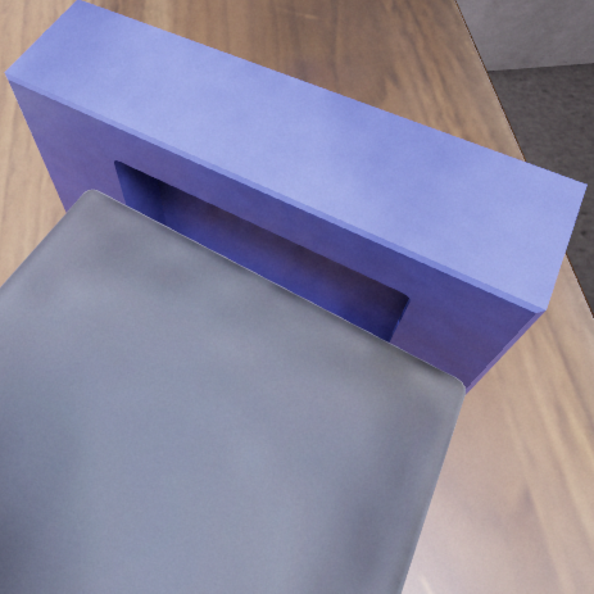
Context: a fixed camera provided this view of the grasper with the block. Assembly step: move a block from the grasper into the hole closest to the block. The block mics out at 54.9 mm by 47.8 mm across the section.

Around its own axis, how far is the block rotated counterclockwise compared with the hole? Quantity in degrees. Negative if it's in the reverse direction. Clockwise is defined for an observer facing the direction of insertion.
-4
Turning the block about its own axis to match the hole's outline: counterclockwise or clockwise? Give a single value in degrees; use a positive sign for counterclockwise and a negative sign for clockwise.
+4
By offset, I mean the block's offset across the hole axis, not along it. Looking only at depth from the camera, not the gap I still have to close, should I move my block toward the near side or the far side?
Toward the far side.
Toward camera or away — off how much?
18.3 mm toward the camera.
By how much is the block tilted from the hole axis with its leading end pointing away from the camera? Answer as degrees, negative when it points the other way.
+7
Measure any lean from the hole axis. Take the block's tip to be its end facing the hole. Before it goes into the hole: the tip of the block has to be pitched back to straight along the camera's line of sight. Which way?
Toward the lens
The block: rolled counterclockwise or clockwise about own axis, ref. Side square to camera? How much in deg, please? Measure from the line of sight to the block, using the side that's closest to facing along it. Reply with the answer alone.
counterclockwise, 6°
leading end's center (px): [241, 348]
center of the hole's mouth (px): [248, 285]
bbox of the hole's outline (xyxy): [112, 158, 412, 393]
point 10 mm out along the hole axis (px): [223, 327]
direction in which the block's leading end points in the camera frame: [0.51, -0.66, 0.55]
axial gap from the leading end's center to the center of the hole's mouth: 17.3 mm
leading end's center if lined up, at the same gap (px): [203, 359]
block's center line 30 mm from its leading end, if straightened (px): [137, 532]
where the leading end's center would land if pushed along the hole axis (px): [290, 263]
